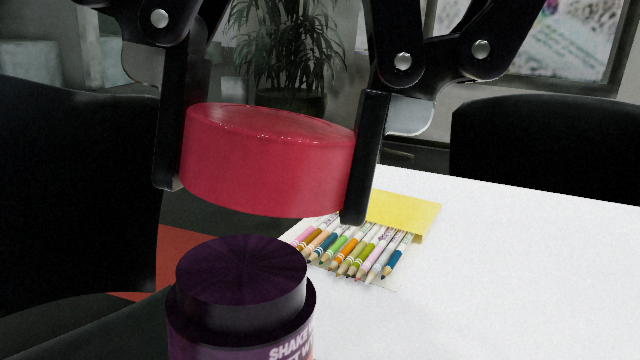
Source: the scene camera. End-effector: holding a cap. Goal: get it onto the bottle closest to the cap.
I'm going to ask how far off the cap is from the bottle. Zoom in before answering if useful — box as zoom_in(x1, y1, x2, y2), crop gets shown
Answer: zoom_in(150, 50, 460, 360)
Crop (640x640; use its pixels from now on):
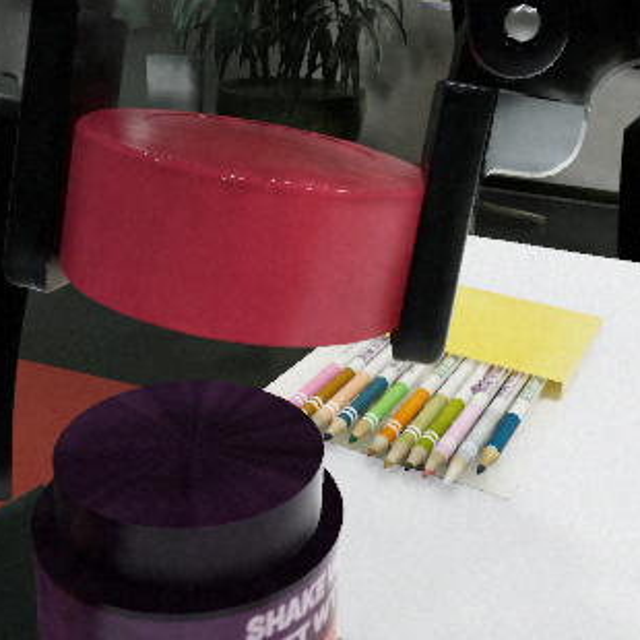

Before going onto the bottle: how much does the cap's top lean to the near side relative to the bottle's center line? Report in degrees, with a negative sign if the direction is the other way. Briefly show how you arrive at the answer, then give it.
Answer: Lower end at (238, 280)
20 mm back along its center line: (260, 144)
If it were straight, that would be at (240, 144)
The difference has a component of 2.5 px to the far side
At about 1.75 px/mm, that's 2.5 / 1.75 = 1.4 mm
Its top leans asin(1.4 / 20) = 4° that way, so its lower end points to the near side
So: -4

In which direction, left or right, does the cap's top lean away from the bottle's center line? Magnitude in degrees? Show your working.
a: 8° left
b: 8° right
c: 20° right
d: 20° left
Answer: Lower end at (238, 280)
20 mm back along its center line: (260, 144)
If it were straight, that would be at (240, 144)
The difference has a component of 20.2 px right
At about 7.31 px/mm, that's 20.2 / 7.31 = 2.8 mm
Its top leans asin(2.8 / 20) = 8° that way, so its lower end points left
So: b

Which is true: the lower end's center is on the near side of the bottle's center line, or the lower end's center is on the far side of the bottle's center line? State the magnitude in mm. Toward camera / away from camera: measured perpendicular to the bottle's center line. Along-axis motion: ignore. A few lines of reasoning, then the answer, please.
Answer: Lower end at (238, 280), bottle at (191, 444)
Gap along the axis ≈ 29.3 mm
Pushed straight on, it lands at (235, 453)
Its miss has a component of 10.5 px to the near side
Scale that way ≈ 3.5 px/mm
Offset = 10.5 / 3.5 = 3.0 mm
So: near side, 3.0 mm

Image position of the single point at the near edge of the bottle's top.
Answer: (187, 529)

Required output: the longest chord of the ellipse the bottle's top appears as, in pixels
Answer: 270 px

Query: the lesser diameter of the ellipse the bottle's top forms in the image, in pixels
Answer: 145 px

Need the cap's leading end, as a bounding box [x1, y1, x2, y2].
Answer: [59, 230, 406, 348]

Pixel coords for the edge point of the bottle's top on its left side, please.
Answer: (52, 447)
